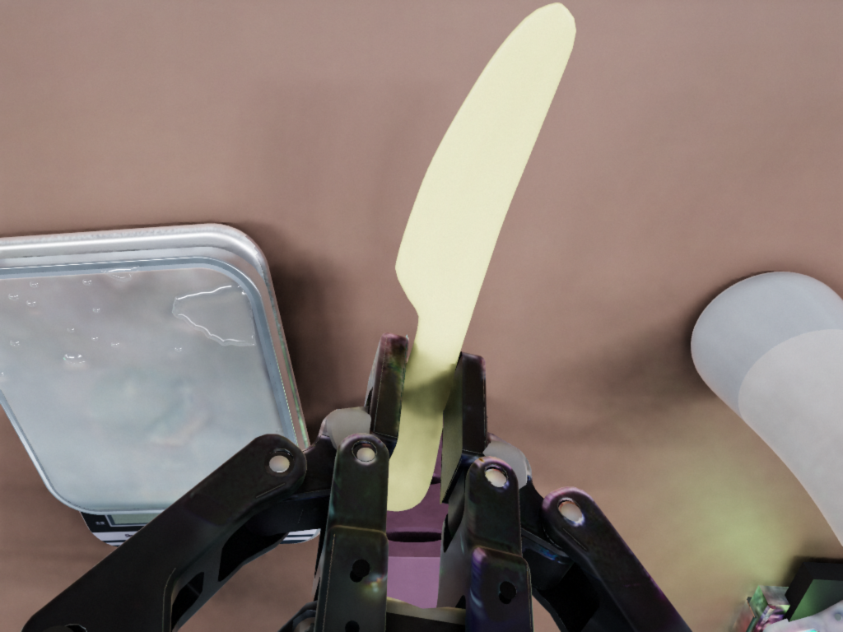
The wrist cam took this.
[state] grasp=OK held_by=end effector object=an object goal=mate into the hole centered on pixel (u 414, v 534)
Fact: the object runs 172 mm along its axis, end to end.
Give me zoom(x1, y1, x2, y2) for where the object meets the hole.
zoom(270, 250, 580, 560)
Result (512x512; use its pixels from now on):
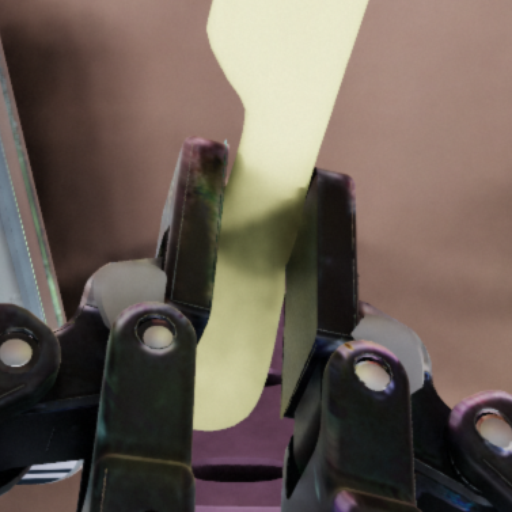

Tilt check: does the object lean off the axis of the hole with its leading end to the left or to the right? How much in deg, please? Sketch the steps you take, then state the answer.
Leading end at [195, 425]
50 mm back along its center line: [240, 282]
If it were straight, that would be at [188, 247]
The difference has a component of 51.8 px to the right
At about 5.16 px/mm, that's 51.8 / 5.16 = 10.0 mm
Its rear end leans asin(10.0 / 50) = 12° that way, so its leading end points to the left
Answer: 12° left

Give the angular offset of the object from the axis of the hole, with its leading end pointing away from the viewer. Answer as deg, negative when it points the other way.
11

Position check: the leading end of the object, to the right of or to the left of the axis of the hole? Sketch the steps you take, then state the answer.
Leading end at [195, 425], hole at [238, 469]
Gap along the axis ≈ 21.1 mm
Pushed straight in, it lands at [198, 488]
Its miss has a component of 40.2 px to the left
Scale that way ≈ 4.24 px/mm
Offset = 40.2 / 4.24 = 9.5 mm
Answer: left

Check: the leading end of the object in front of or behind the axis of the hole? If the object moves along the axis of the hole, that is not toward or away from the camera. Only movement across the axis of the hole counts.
in front

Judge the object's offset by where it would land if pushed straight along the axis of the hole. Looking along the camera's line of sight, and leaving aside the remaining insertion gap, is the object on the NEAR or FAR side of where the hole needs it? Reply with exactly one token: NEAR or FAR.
NEAR

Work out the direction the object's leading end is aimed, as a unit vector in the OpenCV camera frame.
[-0.21, 0.75, 0.63]

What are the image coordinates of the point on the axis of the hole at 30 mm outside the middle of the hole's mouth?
[236, 378]

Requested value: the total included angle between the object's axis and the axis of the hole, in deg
16
